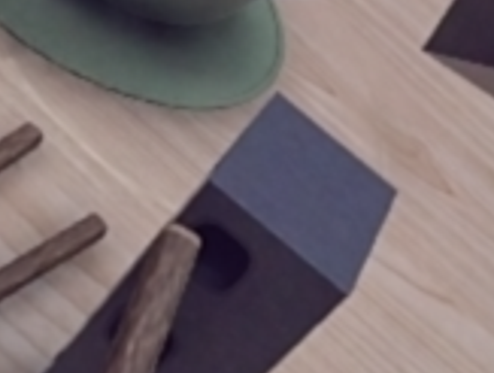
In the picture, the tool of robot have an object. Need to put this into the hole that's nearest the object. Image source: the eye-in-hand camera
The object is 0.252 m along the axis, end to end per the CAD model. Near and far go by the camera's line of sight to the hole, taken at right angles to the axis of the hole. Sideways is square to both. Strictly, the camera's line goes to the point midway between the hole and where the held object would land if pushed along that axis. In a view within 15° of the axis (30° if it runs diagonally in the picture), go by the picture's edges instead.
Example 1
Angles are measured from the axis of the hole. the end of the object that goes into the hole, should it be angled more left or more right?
right
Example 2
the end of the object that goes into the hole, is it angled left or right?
left
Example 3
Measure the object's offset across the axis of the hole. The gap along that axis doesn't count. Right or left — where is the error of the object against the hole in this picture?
Left
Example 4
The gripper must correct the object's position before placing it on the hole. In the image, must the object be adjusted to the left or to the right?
To the right
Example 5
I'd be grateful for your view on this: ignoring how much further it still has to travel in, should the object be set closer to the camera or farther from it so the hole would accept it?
farther
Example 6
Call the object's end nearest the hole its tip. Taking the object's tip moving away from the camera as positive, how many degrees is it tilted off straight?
-7.7°
